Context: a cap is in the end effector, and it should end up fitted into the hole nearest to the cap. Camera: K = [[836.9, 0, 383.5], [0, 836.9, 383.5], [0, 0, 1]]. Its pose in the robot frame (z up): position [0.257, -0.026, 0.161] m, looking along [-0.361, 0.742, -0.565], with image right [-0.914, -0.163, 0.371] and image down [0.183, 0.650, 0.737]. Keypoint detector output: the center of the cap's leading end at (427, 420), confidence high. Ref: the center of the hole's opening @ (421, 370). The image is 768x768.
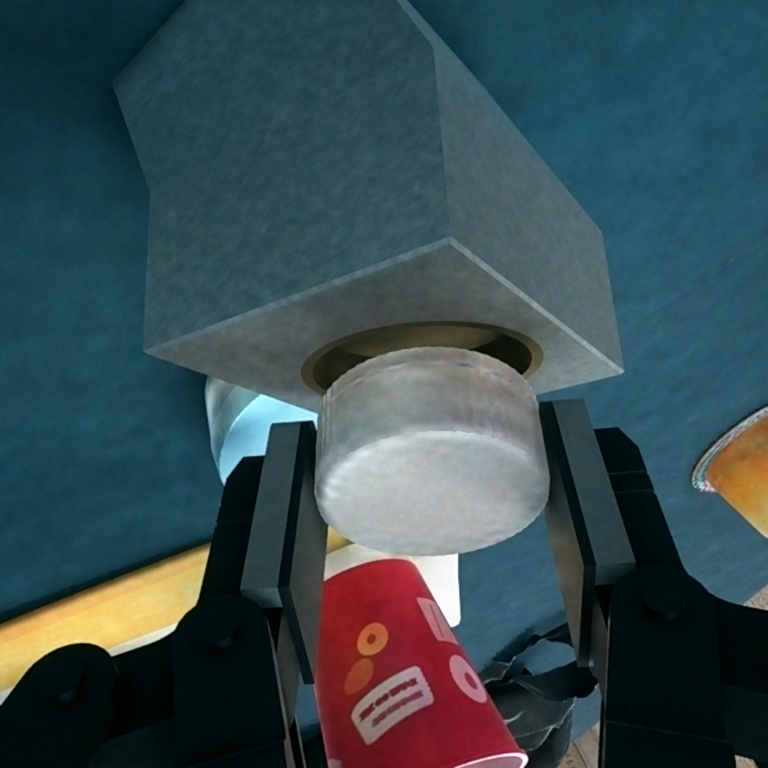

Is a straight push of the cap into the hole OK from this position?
Not yet. Swing the cap's tail end 20.5° away from the camera, pivoting on its leading end. Move the cap 2.3 mm away from the camera. Then push it straight in.

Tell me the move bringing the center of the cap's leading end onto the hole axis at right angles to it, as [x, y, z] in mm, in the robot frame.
[-0.5, 2.1, -0.7]

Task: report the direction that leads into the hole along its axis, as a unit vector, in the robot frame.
[-0.24, -0.35, -0.90]

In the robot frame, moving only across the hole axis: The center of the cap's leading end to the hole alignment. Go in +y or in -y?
+y
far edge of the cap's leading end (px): (431, 480)
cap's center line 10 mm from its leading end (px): (430, 467)
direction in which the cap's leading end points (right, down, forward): [-0.02, -0.77, 0.64]
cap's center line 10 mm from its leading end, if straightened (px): (431, 475)
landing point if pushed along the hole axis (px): (423, 365)
